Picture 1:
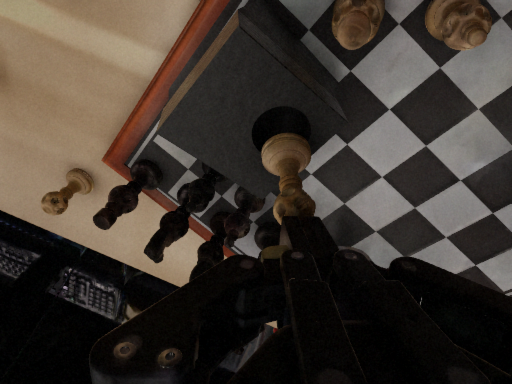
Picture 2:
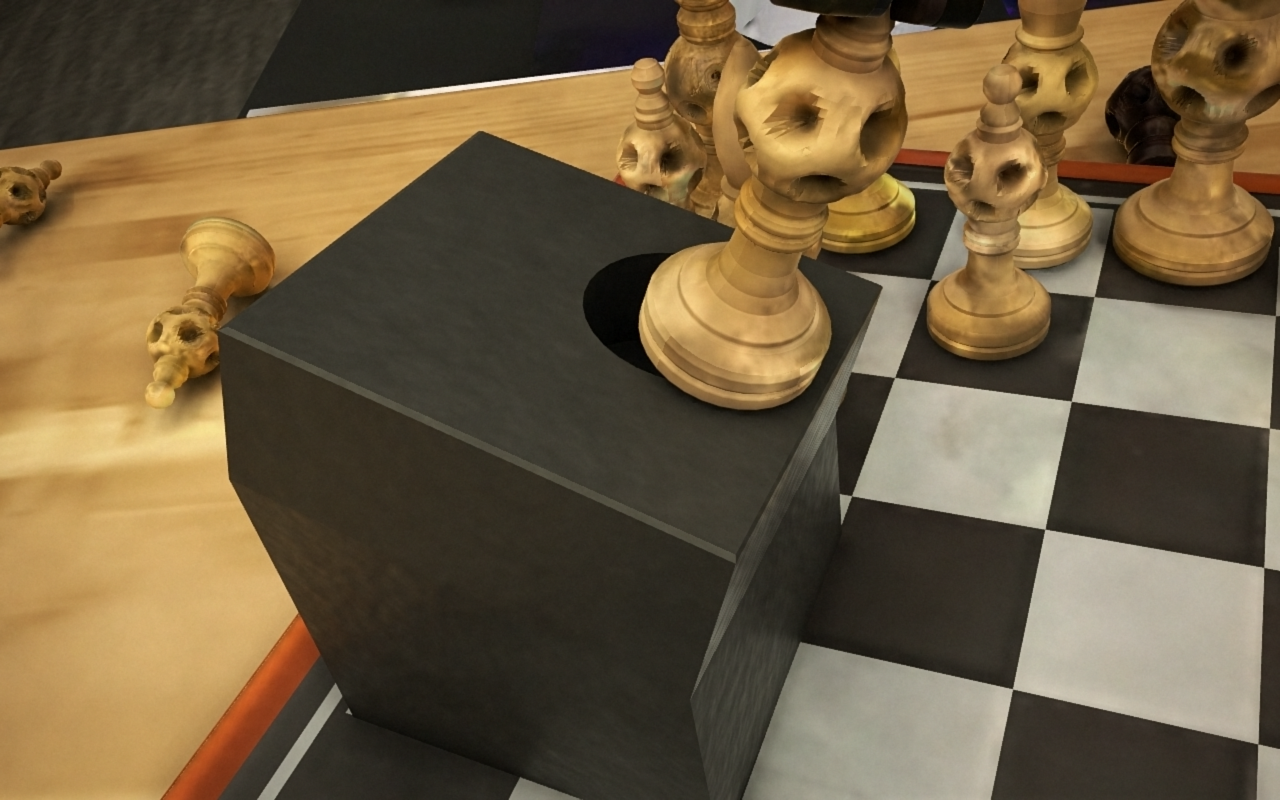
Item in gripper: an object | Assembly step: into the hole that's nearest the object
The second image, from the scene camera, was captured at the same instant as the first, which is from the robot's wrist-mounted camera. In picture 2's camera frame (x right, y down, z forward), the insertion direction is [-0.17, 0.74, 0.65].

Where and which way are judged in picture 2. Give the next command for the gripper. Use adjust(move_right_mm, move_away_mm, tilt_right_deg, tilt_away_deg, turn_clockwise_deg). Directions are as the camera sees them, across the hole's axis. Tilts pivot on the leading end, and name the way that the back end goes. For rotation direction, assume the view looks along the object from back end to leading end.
adjust(-6.9, 7.5, -4, 8, 0)
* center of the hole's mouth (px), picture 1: [281, 133]
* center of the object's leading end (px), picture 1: [285, 150]
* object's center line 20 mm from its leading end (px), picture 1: [289, 175]
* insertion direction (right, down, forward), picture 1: [-0.06, -0.64, 0.77]
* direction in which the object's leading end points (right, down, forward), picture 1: [-0.04, -0.75, 0.66]
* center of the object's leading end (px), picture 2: [728, 340]
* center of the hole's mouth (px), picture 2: [688, 314]
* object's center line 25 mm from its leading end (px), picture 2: [775, 218]
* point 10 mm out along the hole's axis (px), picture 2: [701, 263]
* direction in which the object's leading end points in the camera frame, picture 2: [-0.20, 0.63, 0.75]
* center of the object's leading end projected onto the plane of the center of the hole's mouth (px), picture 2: [724, 354]
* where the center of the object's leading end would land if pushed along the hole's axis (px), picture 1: [284, 148]
